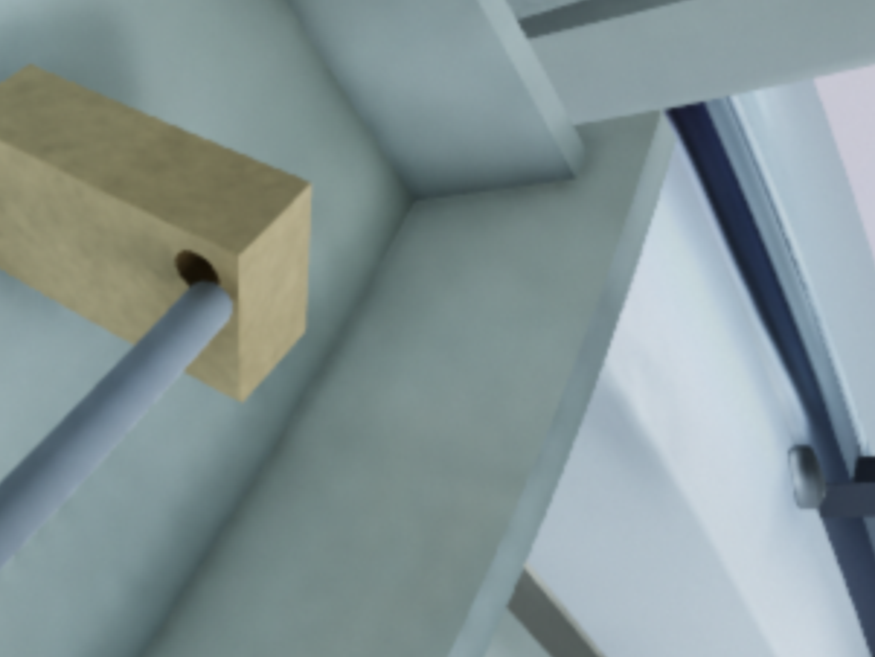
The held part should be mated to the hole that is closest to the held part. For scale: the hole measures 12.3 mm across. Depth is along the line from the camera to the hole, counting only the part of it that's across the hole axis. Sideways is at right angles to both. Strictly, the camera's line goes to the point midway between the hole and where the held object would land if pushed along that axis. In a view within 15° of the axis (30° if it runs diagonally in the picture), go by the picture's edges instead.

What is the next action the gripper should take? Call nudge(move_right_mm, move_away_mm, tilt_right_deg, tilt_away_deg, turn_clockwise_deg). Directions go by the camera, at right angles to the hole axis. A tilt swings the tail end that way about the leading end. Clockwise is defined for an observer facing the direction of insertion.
nudge(-6.6, 0.3, -2, 5, 0)

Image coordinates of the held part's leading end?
(214, 297)

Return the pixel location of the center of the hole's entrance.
(197, 272)

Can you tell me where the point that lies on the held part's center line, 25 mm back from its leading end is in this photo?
(151, 365)

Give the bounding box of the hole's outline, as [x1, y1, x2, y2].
[175, 250, 219, 294]

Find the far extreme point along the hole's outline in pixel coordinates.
(186, 283)

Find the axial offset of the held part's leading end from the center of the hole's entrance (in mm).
2 mm

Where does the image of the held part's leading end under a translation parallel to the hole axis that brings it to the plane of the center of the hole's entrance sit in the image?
(218, 293)

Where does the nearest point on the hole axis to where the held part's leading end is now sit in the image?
(192, 277)
